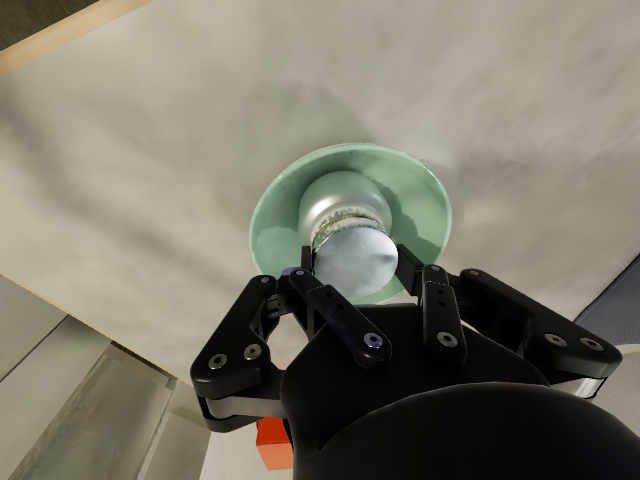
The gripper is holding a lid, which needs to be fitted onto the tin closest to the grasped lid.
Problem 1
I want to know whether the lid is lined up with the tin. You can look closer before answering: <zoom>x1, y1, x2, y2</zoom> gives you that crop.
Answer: <zoom>310, 180, 430, 300</zoom>
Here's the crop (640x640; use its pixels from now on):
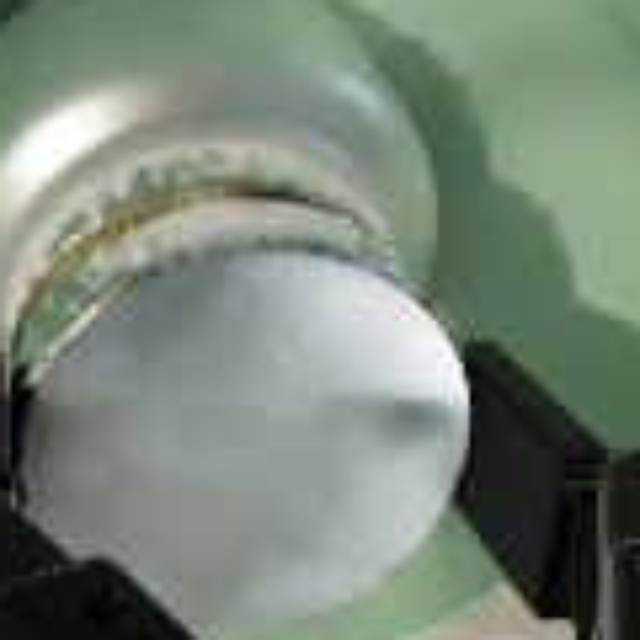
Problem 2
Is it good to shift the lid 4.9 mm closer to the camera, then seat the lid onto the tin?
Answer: Not yet. Swing the lid's tail end 2.2° left and 8.4° farther from the camera, pivoting on its leading end. Then make that move, and push it straight on.
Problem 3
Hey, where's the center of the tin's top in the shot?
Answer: [213, 355]
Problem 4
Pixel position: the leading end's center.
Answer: [227, 404]
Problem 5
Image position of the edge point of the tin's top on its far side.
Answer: [253, 493]
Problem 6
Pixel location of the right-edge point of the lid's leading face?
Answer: [444, 340]
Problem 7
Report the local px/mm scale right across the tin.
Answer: 6.9
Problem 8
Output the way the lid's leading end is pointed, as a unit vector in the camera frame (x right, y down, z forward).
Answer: [-0.05, -0.45, 0.89]
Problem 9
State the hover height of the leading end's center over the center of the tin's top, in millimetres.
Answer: 5.5
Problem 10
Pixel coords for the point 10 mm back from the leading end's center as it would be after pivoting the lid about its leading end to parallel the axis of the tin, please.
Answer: [241, 451]
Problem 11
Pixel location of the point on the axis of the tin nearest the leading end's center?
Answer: [220, 379]
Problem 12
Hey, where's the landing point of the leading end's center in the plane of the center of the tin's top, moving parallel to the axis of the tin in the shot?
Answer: [220, 380]
